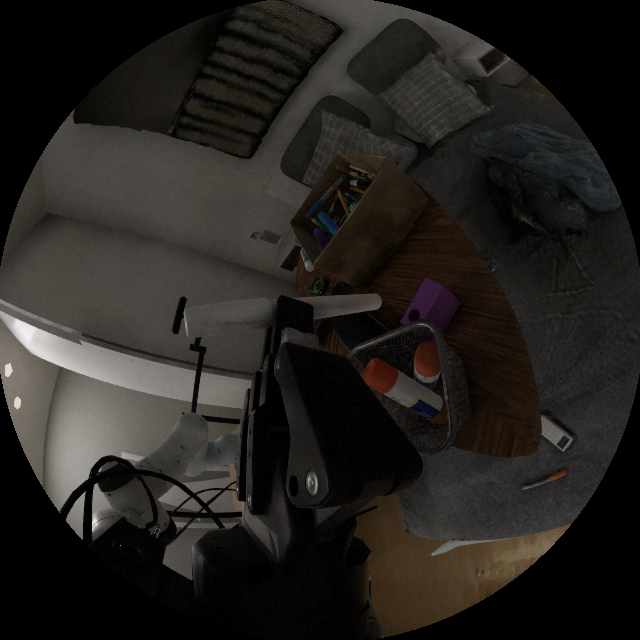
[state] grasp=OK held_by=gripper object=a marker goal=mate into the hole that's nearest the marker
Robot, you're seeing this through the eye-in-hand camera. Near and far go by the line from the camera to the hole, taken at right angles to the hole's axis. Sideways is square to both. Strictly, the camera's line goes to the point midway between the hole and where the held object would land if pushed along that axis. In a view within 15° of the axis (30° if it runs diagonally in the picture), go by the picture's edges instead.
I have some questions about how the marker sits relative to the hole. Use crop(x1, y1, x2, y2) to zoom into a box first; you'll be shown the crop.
crop(310, 240, 430, 360)
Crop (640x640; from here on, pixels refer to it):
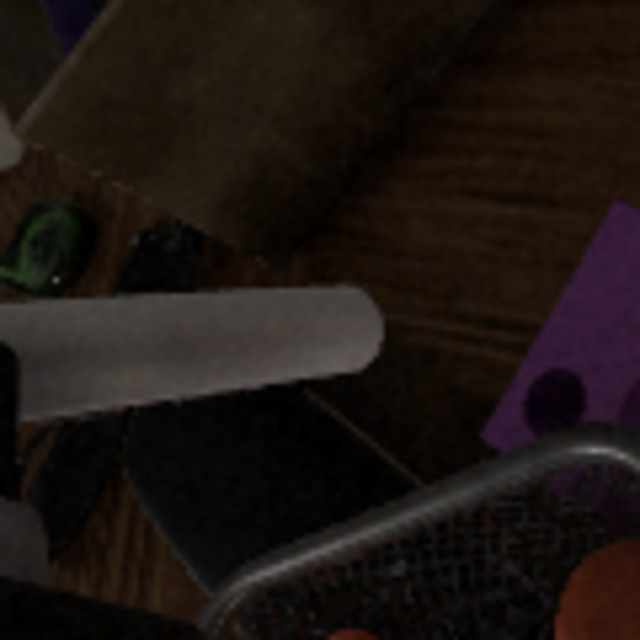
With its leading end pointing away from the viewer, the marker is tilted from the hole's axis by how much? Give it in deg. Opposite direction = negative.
13
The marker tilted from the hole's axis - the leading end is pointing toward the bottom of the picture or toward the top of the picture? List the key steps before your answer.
Leading end at (351, 328)
50 mm back along its center line: (118, 351)
If it were straight, that would be at (111, 210)
The difference has a component of 120.5 px toward the bottom of the picture
At about 7.51 px/mm, that's 120.5 / 7.51 = 16.0 mm
Its rear end leans asin(16.0 / 50) = 19° that way, so its leading end points toward the top of the picture
So: up
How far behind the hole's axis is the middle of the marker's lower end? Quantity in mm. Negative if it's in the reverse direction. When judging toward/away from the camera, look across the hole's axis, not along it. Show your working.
Leading end at (351, 328), hole at (554, 404)
Gap along the axis ≈ 65.5 mm
Pushed straight in, it lands at (558, 435)
Its miss has a component of 17.6 px toward the viewer
Scale that way ≈ 4.03 px/mm
Offset = 17.6 / 4.03 = 4.4 mm
So: -4.4
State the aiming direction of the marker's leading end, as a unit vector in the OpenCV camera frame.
[0.78, -0.12, 0.61]
